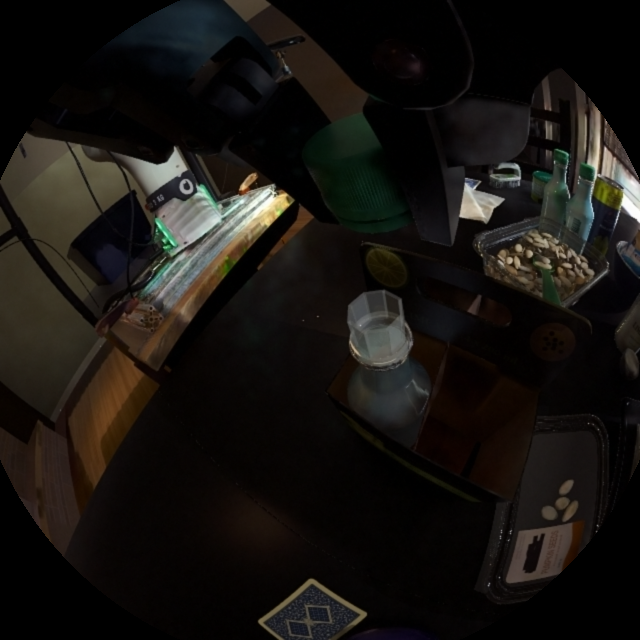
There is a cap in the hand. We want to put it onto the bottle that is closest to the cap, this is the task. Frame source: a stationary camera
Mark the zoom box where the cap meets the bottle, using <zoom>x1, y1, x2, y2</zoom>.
<zoom>180, 30, 500, 350</zoom>
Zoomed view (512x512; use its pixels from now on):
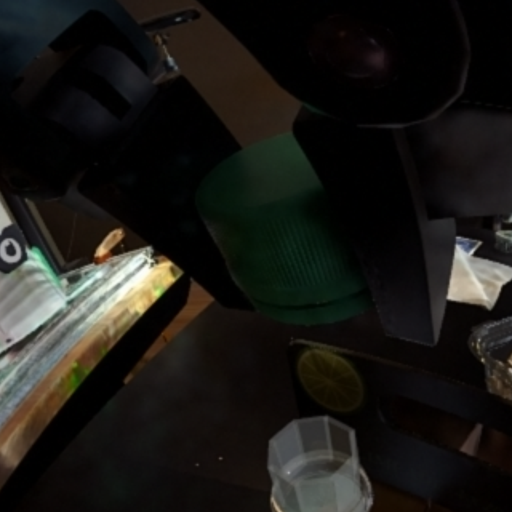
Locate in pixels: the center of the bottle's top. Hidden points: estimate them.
(312, 448)
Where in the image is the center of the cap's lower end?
(321, 267)
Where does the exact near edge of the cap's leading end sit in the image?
(340, 321)
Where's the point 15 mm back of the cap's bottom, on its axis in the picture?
(291, 185)
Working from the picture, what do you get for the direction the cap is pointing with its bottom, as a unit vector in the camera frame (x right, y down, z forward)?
[0.41, 0.38, 0.83]
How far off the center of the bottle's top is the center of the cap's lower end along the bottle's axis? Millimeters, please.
38.7 mm
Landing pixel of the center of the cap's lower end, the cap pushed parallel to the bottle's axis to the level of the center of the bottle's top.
(347, 439)
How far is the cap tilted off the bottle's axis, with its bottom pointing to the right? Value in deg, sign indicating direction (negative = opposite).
6.4
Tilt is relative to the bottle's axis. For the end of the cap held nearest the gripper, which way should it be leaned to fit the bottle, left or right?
right
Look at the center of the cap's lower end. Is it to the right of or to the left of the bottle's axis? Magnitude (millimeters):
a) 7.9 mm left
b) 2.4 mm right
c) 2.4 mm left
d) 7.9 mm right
d
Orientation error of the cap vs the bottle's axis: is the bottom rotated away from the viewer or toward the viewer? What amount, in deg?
Away, 16.3°
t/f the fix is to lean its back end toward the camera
false
